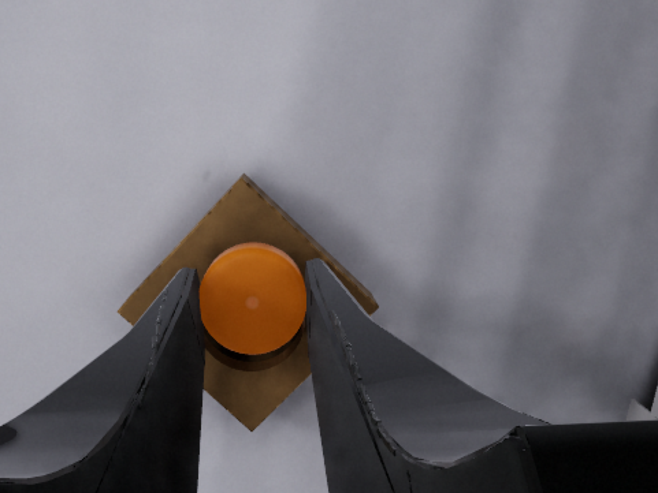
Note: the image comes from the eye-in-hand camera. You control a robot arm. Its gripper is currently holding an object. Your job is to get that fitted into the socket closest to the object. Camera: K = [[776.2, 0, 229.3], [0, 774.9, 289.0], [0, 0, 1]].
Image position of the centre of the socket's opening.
[250, 319]

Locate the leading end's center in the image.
[253, 293]

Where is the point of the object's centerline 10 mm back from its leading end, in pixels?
[252, 301]

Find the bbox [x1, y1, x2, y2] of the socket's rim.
[196, 266, 305, 371]

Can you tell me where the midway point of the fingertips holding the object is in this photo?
[248, 256]

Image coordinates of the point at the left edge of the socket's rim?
[196, 318]

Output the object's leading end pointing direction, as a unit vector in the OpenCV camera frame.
[0.06, -0.15, 0.99]

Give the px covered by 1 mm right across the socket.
4.7

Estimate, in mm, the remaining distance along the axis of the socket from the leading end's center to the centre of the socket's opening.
Can't tell exactly from nearly end-on: probably 0 to 13 mm. A look from the side would help.

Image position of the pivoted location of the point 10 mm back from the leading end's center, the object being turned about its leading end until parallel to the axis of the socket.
[252, 305]

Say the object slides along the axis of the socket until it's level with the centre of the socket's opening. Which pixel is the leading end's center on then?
[254, 289]

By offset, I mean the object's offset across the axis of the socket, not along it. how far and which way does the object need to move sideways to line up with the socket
1 mm left

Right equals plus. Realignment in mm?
-1 mm

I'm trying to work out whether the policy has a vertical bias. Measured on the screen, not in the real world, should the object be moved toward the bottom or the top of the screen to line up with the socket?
Bottom

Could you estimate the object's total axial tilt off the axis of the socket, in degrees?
4.0°
